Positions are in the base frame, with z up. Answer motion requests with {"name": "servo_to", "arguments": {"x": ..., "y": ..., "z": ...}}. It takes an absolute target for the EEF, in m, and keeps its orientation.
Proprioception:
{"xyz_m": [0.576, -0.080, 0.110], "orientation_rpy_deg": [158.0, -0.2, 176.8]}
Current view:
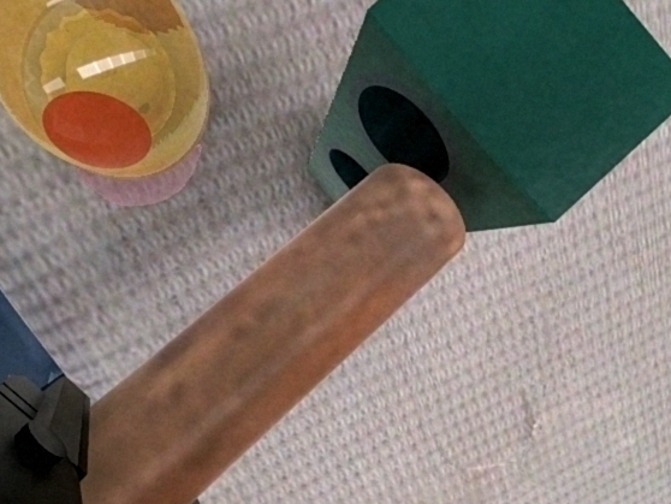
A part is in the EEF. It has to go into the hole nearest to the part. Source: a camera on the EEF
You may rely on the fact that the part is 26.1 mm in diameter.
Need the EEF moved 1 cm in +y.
{"name": "servo_to", "arguments": {"x": 0.576, "y": -0.070, "z": 0.110}}
